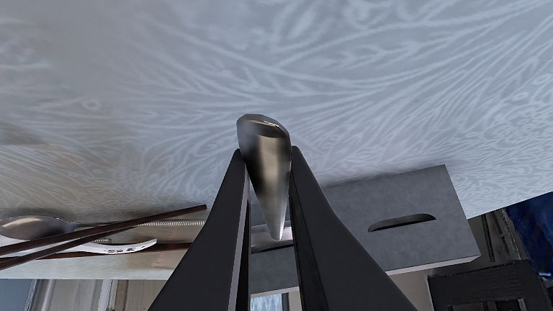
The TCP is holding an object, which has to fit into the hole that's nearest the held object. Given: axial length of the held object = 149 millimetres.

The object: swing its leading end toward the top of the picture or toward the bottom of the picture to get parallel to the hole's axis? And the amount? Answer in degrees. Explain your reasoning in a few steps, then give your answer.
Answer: Leading end at (275, 241)
50 mm back along its center line: (273, 227)
If it were straight, that would be at (253, 221)
The difference has a component of 6.4 px toward the bottom of the picture
At about 1.97 px/mm, that's 6.4 / 1.97 = 3.2 mm
Its back end leans asin(3.2 / 50) = 4° that way, so its leading end points toward the top of the picture
Final answer: 4° down
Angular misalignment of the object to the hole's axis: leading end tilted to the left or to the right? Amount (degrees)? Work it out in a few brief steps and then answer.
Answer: Leading end at (275, 241)
50 mm back along its center line: (273, 227)
If it were straight, that would be at (253, 221)
The difference has a component of 20.1 px to the right
At about 1.94 px/mm, that's 20.1 / 1.94 = 10.4 mm
Its back end leans asin(10.4 / 50) = 12° that way, so its leading end points to the left
Final answer: 12° left
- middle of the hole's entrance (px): (276, 244)
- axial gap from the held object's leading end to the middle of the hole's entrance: 7.2 mm
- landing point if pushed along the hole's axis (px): (278, 244)
